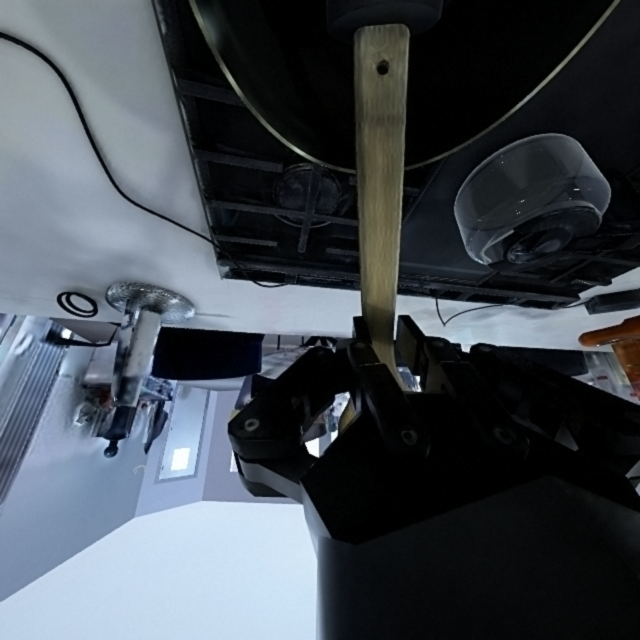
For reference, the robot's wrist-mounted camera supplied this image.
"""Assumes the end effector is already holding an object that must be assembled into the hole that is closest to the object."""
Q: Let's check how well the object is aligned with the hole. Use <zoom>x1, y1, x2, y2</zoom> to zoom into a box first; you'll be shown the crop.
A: <zoom>240, 0, 560, 320</zoom>
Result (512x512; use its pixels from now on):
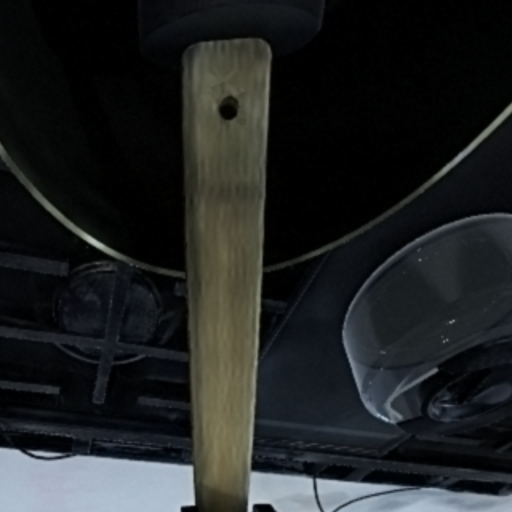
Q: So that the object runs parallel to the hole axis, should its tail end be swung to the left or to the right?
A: Left
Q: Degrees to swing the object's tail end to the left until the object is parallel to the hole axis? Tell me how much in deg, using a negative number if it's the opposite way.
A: 5
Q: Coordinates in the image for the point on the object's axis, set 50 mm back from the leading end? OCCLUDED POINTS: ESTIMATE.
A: (226, 222)
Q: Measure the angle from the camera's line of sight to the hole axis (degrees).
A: 76°
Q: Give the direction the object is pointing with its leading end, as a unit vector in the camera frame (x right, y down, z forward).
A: [-0.06, -0.98, -0.21]
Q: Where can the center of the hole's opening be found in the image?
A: (226, 43)
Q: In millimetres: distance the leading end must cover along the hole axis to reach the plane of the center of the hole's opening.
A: 3.4 mm
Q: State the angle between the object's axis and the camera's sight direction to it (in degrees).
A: 55°
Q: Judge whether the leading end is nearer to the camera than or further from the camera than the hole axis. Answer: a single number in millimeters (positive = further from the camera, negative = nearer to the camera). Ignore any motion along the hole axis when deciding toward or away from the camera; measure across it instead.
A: -12.1
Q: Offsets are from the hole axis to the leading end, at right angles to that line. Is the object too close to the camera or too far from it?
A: Too close
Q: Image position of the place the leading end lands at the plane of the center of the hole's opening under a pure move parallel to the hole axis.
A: (226, 29)
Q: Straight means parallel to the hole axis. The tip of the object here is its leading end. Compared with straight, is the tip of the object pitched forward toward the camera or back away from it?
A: The tip is pitched back away from the camera.
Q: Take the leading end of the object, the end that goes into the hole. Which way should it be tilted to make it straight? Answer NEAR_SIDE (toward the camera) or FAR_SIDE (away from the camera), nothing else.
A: NEAR_SIDE
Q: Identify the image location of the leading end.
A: (225, 45)
